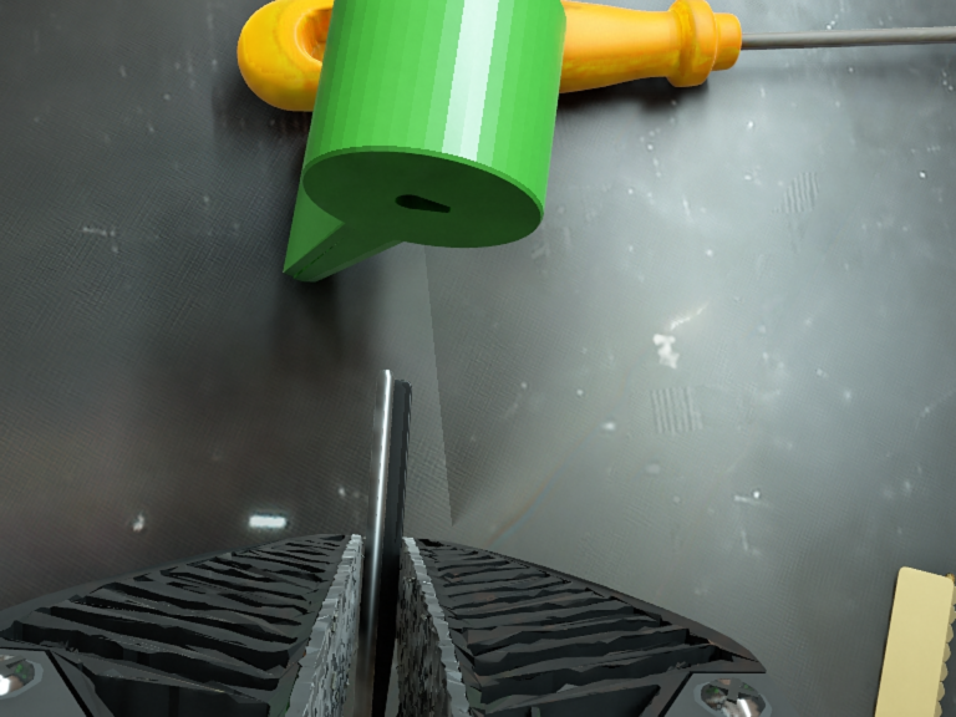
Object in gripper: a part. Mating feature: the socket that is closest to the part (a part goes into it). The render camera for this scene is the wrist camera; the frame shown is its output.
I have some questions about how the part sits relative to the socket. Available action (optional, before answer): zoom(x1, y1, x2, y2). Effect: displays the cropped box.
zoom(140, 50, 700, 610)
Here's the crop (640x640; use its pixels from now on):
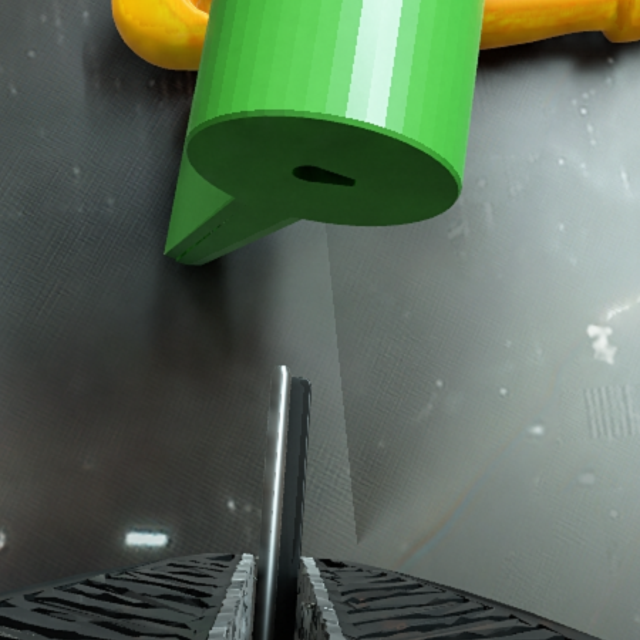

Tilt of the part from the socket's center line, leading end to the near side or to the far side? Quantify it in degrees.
1° to the far side

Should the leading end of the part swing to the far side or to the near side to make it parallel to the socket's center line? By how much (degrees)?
1° to the near side

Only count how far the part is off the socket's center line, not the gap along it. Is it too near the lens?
Yes

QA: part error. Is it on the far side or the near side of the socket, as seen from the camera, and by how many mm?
Near side, 1.6 mm

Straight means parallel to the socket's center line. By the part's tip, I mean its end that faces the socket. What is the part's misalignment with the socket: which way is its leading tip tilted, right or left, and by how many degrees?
Left, 5 degrees

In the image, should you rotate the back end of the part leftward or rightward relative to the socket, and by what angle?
Leftward, 5°

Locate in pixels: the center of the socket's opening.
(323,177)

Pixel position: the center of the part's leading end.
(292,368)

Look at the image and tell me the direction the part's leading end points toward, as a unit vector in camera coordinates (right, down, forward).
[0.05, -0.98, 0.21]

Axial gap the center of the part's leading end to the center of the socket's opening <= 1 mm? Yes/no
no

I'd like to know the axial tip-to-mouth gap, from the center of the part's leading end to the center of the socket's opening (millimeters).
25.5

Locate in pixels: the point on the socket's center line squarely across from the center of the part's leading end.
(293,370)
